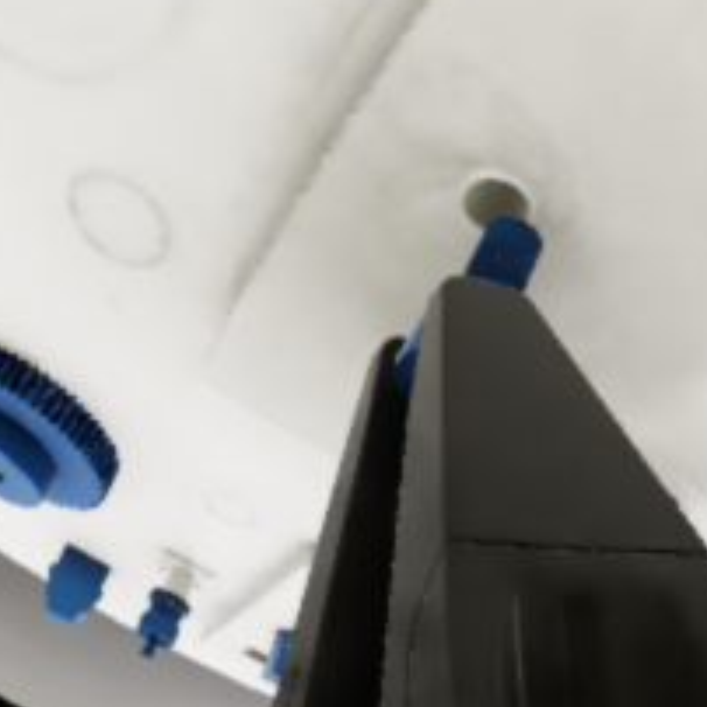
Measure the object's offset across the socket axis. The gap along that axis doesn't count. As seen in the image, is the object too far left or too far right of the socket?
Too far right

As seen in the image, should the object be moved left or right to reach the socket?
Left

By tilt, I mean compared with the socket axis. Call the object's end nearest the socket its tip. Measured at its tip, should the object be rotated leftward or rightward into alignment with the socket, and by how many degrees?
Leftward, 6°

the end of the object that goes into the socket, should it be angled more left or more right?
left

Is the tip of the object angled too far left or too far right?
Too far right

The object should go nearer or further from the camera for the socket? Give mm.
Nearer, 3.3 mm.

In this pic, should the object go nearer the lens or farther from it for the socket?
Nearer
